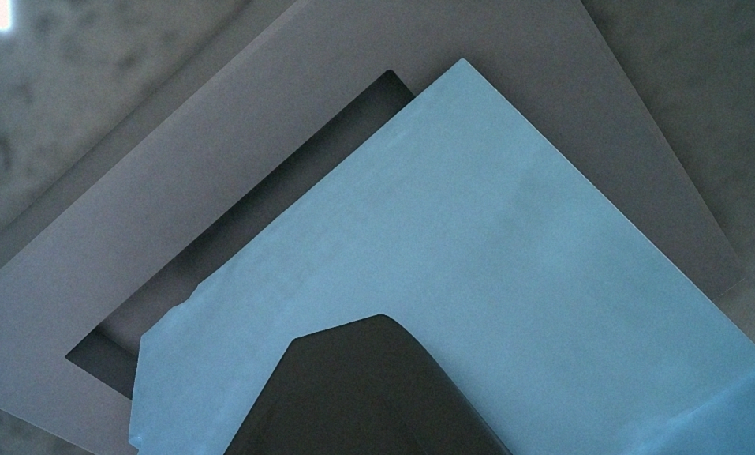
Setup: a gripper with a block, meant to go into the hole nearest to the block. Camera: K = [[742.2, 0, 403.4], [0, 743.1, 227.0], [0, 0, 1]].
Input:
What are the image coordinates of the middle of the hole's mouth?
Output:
(361, 338)
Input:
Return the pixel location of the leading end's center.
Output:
(424, 333)
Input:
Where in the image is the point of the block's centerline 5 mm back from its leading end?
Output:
(432, 353)
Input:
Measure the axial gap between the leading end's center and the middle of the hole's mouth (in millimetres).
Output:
7.5
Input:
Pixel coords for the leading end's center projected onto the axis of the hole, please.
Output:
(371, 371)
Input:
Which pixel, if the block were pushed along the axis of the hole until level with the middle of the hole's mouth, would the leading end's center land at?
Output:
(412, 302)
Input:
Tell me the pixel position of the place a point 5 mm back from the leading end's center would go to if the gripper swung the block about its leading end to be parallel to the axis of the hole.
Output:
(433, 356)
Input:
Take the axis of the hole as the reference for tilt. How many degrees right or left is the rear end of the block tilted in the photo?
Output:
2° left.
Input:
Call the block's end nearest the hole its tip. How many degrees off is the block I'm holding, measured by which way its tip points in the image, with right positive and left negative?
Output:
2°
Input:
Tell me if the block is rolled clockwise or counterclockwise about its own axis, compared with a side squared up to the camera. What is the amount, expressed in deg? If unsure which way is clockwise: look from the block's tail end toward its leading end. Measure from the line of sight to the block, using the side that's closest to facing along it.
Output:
22° counterclockwise
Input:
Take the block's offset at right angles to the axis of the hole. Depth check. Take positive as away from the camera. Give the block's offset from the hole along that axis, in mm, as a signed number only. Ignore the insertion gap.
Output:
-3.7
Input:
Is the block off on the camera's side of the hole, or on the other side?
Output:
the camera's side
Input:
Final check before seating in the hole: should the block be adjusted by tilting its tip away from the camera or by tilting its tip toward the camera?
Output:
It should be adjusted by tilting its tip 7° toward the camera.
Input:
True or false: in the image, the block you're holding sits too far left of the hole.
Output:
False
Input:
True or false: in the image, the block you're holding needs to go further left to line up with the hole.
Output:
True
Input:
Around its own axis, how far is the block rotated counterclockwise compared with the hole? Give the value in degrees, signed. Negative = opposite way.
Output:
-1
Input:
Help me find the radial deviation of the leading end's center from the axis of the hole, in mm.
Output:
10.3
